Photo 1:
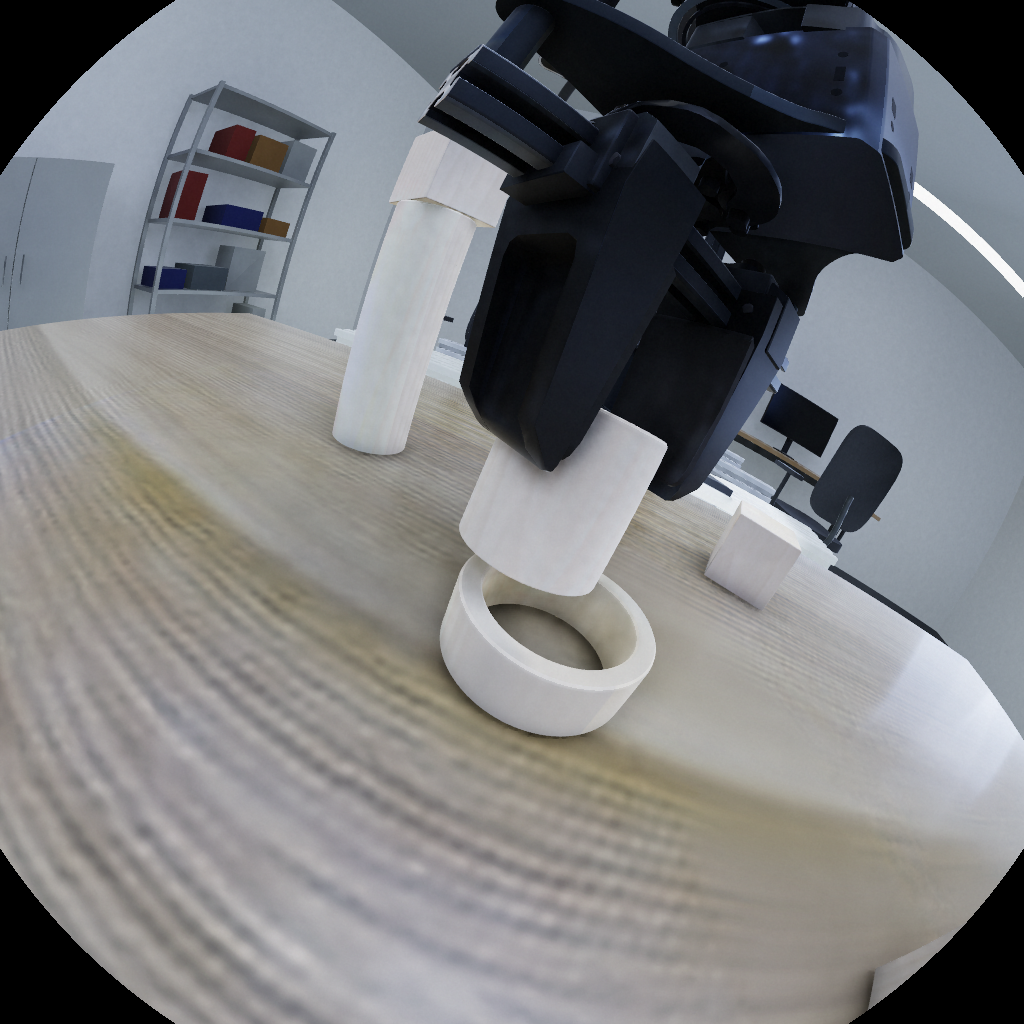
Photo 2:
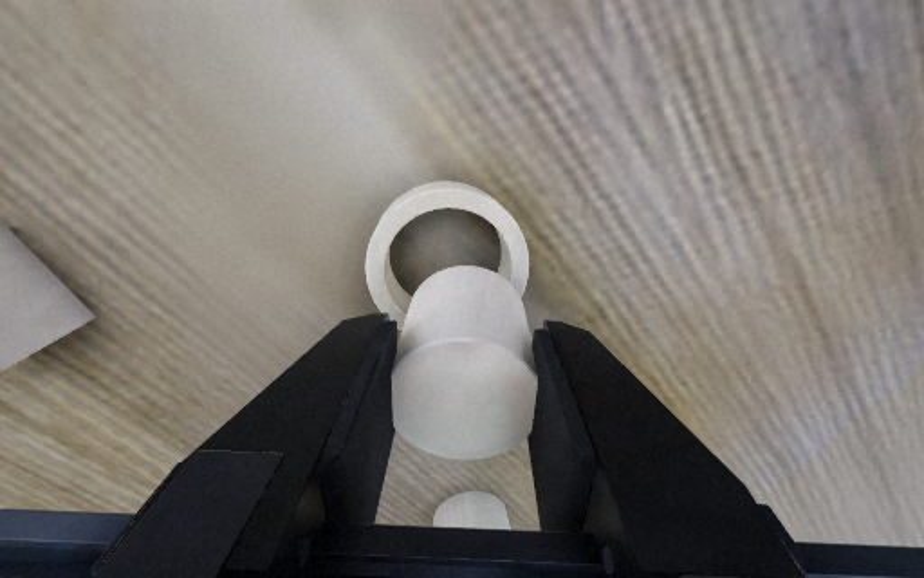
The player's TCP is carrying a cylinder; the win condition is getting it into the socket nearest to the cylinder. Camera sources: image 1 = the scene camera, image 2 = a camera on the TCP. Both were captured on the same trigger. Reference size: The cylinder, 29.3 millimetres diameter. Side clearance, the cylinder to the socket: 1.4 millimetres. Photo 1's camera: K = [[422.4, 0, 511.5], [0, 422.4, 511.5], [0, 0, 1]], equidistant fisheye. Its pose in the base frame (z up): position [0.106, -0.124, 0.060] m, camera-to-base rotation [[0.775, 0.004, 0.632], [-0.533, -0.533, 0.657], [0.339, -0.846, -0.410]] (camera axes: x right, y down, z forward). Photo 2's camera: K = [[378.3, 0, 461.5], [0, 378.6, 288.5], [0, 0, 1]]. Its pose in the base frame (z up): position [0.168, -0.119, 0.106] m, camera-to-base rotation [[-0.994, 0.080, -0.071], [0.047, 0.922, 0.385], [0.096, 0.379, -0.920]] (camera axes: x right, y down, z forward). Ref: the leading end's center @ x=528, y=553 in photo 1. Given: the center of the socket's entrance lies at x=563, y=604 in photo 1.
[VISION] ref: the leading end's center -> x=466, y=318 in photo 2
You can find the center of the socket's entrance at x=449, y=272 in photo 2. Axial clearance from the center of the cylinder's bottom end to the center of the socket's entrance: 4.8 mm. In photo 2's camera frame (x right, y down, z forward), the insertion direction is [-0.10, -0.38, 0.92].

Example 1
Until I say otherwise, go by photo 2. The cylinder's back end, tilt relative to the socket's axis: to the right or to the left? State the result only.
Left
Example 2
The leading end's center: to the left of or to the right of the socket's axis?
Right
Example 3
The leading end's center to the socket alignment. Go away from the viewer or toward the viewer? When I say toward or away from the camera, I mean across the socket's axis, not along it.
Toward
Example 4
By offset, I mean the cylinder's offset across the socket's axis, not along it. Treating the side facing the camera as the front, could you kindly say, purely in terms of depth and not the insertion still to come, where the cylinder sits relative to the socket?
Behind it
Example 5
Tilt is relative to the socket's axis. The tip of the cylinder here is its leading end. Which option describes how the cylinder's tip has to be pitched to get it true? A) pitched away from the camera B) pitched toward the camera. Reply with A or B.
A
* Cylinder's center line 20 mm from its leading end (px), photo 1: x=572, y=461
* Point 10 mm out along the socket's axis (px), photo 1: x=585, y=563
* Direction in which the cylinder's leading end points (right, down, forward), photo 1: [-0.40, 0.87, 0.28]
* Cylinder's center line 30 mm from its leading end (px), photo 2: x=463, y=402
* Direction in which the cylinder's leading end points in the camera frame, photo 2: [0.03, -0.45, 0.89]
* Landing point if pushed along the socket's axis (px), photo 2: x=464, y=310
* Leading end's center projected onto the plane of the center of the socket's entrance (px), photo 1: x=519, y=571
